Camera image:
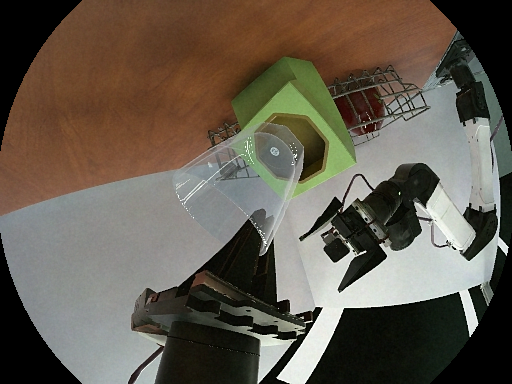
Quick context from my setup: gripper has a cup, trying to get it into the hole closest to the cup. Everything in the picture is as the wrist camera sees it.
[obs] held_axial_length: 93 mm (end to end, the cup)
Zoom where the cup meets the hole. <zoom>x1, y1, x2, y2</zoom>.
<zoom>200, 90, 360, 250</zoom>
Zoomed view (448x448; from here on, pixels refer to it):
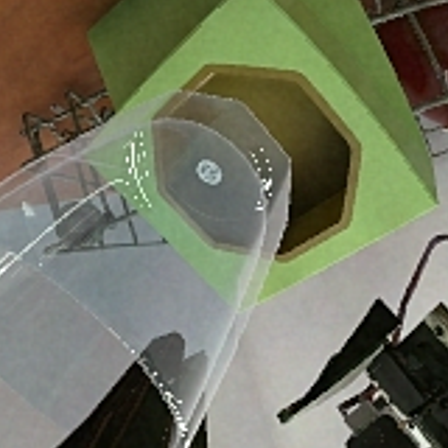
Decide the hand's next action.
Swing the cup's back end 8 degrees right and 7 degrees up in the image, pivoting on its leading end. Move the cup 11.7 mm right and 2.7 mm down in the image. Then slide it straight in.
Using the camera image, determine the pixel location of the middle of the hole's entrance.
(251, 169)
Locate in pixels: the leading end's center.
(211, 169)
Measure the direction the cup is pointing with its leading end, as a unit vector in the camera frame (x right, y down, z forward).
[0.52, -0.65, 0.56]
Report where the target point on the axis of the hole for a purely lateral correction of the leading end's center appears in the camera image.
(242, 183)
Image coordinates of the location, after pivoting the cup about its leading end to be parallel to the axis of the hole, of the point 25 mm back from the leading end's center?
(186, 203)
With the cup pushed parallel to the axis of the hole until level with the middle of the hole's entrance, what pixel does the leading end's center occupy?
(221, 156)
